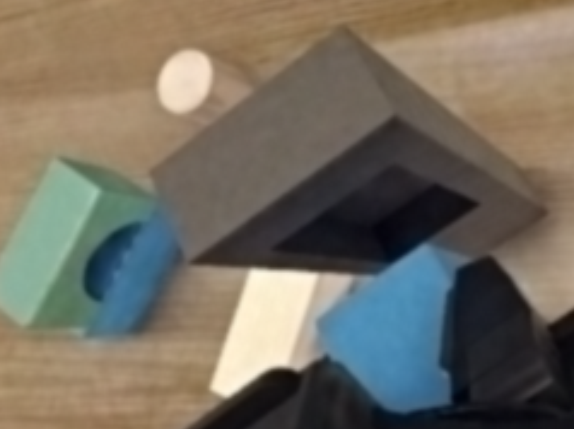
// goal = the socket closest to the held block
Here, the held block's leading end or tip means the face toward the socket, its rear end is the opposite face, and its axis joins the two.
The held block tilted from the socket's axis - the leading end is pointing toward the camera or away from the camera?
away

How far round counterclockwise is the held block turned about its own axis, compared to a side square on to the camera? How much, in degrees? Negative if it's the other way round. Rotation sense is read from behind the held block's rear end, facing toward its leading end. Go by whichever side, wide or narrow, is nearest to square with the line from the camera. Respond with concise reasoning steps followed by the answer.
Across its leading end, its midline runs from (379, 325) to (477, 258)
Square to the camera, that would run from (373, 323) to (480, 262)
So it's rolled about 18° counterclockwise
So: +18

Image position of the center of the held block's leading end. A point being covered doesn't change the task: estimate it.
(427, 292)

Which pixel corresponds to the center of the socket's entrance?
(392, 223)

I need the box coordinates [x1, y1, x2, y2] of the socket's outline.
[268, 163, 481, 263]

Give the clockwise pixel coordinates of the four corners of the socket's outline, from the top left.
(268, 250), (393, 163), (481, 203), (392, 263)

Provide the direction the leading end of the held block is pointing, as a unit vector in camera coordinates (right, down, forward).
[-0.48, -0.78, 0.40]

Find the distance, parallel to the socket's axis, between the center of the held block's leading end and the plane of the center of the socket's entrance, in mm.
19.4 mm

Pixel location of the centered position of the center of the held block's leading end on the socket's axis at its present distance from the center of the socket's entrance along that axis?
(429, 290)

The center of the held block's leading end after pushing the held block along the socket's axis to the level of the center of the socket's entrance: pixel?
(390, 224)

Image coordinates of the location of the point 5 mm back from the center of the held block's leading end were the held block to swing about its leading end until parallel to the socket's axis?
(437, 310)

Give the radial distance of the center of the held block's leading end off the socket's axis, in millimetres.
0.6 mm
